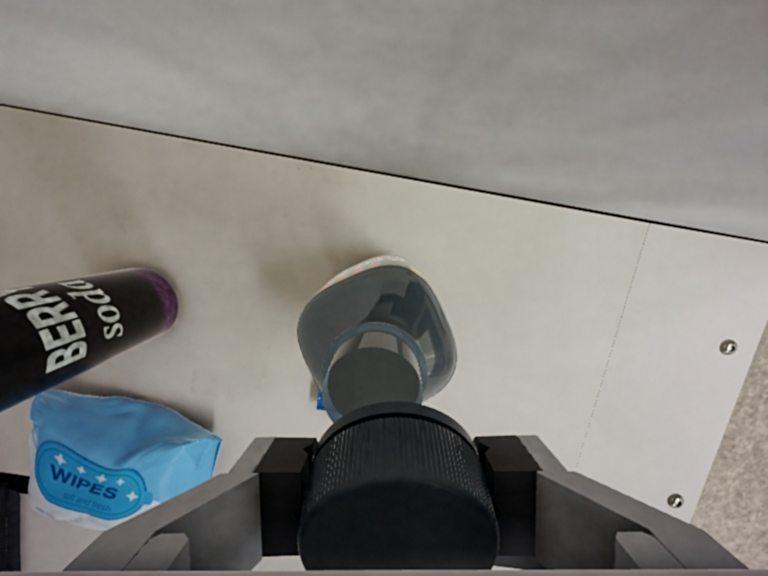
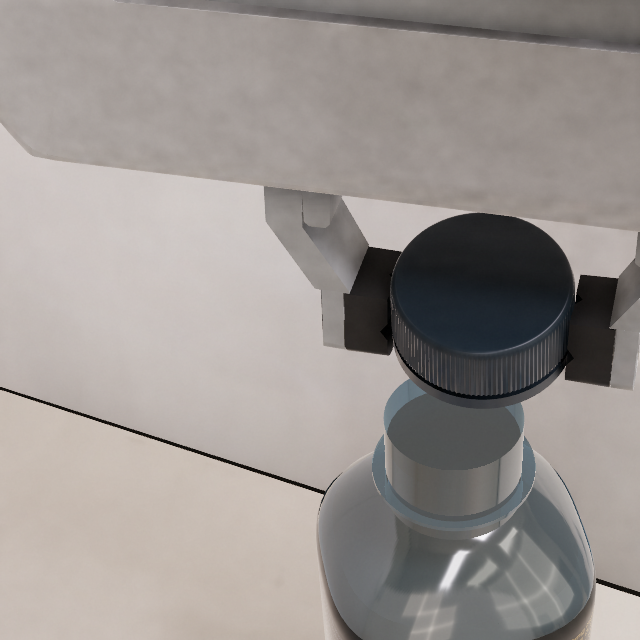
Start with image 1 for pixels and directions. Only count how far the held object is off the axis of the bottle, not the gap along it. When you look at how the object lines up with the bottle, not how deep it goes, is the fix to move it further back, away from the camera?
No
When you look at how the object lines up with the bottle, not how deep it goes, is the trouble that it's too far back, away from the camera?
Yes
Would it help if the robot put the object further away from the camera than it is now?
No
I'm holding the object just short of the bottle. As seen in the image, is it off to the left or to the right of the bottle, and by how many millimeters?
To the right, 7.0 mm
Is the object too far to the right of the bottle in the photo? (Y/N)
Y
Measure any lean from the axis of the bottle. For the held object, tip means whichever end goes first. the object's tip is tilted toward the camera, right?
yes
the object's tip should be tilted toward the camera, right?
no
